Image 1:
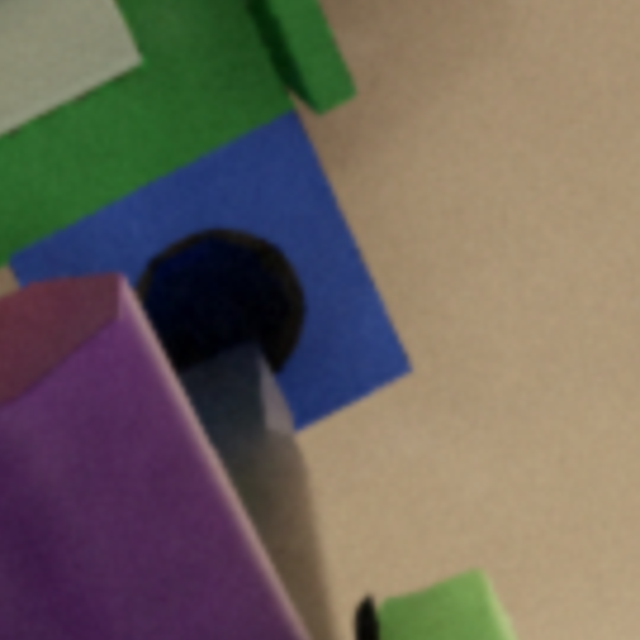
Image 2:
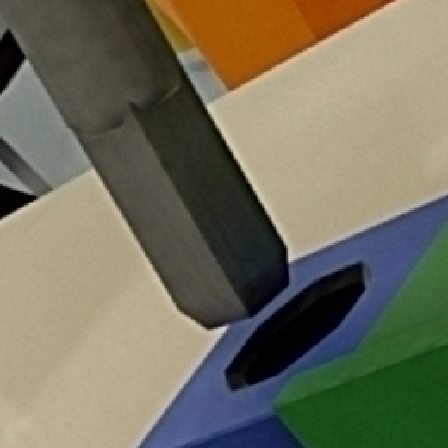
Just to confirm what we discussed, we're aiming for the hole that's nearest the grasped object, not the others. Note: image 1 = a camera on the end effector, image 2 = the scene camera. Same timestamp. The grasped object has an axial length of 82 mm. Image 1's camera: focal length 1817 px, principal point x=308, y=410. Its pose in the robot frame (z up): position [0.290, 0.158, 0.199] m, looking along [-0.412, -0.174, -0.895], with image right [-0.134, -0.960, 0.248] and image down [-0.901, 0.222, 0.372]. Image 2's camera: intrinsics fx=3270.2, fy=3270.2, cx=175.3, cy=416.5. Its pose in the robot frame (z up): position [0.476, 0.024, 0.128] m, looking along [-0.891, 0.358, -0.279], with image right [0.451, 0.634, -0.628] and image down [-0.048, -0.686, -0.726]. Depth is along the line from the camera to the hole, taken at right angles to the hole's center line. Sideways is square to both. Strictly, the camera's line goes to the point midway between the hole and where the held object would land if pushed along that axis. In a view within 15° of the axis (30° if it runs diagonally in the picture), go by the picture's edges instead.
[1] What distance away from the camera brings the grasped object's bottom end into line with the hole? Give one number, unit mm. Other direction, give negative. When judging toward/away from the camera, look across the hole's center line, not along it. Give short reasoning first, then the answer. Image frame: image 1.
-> Image 1: leading end at x=230, y=384, hole at x=217, y=316
Image 2: leading end at x=249, y=308, hole at x=297, y=326
Let g be the gap along the axis, d the offset away from image 1's camera, and s the offset to the right in image 1
s ≈ -2.1 mm
In image 1 it looks 5.7 mm out along the axis: 0.38 g + 0.92 d + 0.02 s = 5.7
In image 2 it looks 3.8 mm out along the axis: 0.96 g + 0.2 d - 0.2 s = 3.8
Solving: g = 2.4 mm, d = 5.2 mm
Answer: -5.2
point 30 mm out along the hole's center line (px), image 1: x=299, y=449
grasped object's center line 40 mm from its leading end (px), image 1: x=251, y=602
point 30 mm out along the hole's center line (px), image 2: x=73, y=60
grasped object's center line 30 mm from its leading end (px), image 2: x=75, y=9
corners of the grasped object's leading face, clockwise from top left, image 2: x=200, y=336, x=245, y=296, x=299, y=279, x=254, y=320
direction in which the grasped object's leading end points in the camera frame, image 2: [0.50, 0.84, 0.23]
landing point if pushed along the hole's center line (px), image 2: x=267, y=329
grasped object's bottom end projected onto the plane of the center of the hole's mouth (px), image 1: x=225, y=374
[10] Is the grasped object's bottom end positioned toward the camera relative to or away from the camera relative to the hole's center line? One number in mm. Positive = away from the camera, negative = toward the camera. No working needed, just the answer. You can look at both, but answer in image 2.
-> +5.2
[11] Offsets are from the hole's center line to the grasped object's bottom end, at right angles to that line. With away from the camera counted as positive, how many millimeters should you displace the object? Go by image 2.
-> -5.2 mm
